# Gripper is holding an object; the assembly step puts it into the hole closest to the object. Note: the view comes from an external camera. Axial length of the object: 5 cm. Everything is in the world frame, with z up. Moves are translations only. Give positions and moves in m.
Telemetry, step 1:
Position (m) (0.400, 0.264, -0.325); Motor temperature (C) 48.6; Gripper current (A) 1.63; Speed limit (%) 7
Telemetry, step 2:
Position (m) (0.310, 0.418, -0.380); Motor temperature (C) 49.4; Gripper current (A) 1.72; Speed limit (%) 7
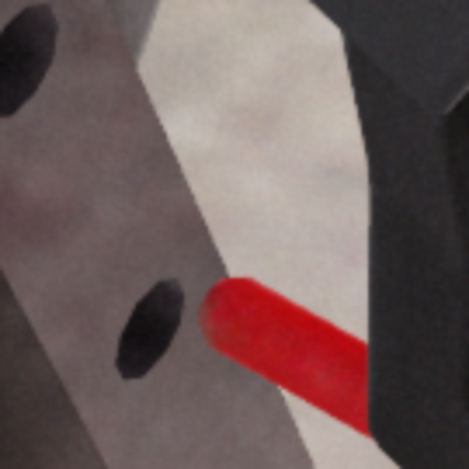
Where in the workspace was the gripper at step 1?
(0.400, 0.264, -0.325)
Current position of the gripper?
(0.310, 0.418, -0.380)
